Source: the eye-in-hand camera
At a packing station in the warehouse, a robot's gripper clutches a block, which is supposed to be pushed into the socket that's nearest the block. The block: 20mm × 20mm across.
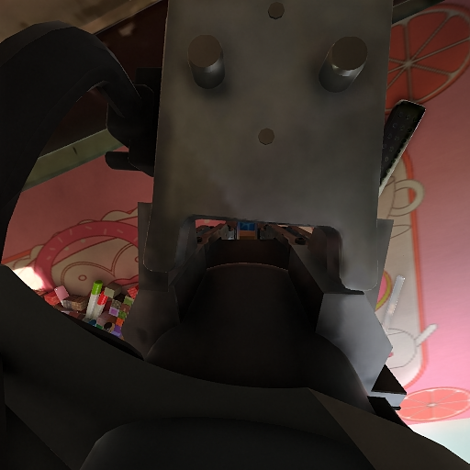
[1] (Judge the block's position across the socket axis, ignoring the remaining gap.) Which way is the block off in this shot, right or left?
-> It's off to the right.
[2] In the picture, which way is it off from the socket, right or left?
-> right
